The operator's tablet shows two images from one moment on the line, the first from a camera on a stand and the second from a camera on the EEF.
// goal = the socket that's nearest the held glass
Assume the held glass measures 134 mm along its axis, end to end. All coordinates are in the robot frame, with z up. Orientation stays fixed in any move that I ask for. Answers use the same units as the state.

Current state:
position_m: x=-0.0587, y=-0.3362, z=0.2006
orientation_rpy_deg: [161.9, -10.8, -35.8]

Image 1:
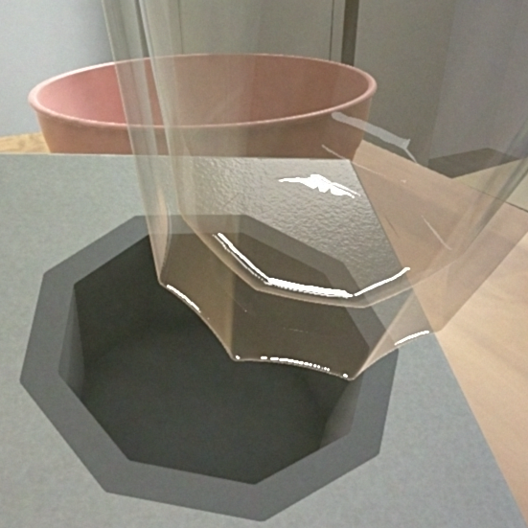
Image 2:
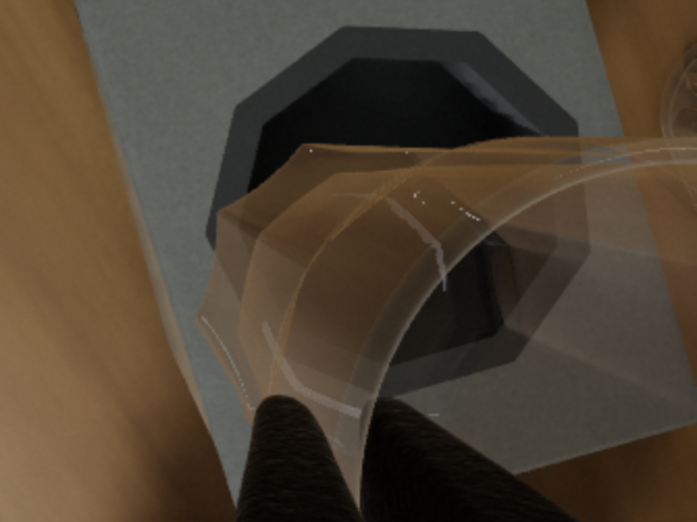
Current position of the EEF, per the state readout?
x=-0.0587, y=-0.3362, z=0.2006
